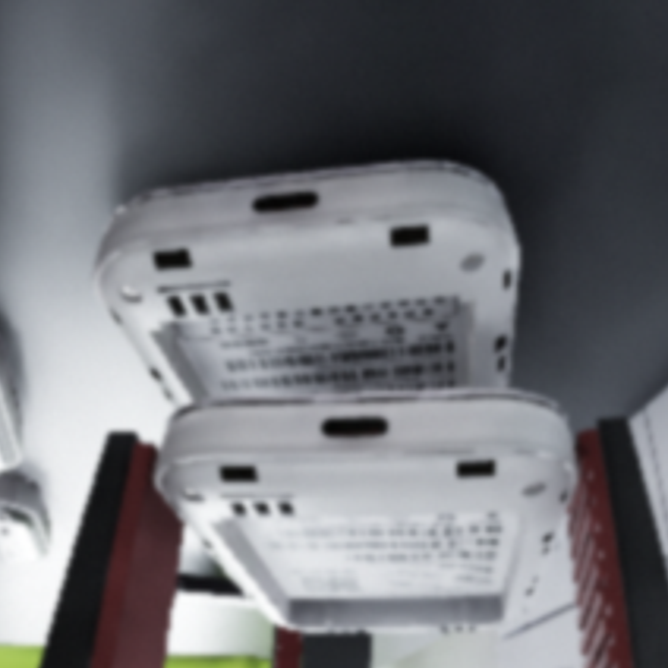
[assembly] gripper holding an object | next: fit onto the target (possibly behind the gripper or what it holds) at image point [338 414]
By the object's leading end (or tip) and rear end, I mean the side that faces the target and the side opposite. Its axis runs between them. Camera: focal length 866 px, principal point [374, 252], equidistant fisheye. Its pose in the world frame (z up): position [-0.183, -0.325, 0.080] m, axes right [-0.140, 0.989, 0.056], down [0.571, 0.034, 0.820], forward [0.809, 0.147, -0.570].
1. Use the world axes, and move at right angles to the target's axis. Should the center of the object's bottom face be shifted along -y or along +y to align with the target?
-y

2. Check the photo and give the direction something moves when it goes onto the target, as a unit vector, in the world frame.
[0.00, 0.00, -1.00]

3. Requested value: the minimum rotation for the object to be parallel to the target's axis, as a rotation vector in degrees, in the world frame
[-4, 2, 0]

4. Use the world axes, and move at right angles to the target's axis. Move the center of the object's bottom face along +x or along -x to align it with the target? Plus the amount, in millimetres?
-x, 15.5 mm

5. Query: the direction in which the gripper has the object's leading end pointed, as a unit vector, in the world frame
[0.03, 0.07, -1.00]

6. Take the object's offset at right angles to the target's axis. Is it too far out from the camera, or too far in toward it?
Too far out from the camera, 16.8 mm.

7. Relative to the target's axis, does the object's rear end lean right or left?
Left

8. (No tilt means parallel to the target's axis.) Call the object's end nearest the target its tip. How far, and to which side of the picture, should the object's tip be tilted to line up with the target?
3° to the left

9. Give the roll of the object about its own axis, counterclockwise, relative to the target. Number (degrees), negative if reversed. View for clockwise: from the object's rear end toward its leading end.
-1

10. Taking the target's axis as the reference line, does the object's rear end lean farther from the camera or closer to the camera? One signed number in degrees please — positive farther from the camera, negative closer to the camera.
-2

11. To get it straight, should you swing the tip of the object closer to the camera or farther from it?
closer

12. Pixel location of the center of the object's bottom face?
[383, 510]

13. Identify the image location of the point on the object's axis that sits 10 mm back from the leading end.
[382, 559]

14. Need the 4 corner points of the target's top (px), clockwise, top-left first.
[86, 275], [505, 233], [487, 490], [248, 509]

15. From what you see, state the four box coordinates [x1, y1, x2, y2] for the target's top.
[86, 233, 505, 509]

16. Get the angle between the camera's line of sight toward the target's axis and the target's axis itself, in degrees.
66°

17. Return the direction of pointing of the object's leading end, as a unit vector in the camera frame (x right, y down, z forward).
[0.00, -0.80, 0.60]

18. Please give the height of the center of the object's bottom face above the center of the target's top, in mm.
13.6 mm

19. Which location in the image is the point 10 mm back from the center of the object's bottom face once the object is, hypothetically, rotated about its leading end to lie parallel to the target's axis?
[386, 559]

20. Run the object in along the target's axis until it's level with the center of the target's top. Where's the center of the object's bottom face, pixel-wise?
[378, 446]

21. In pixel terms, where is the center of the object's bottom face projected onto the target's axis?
[341, 484]
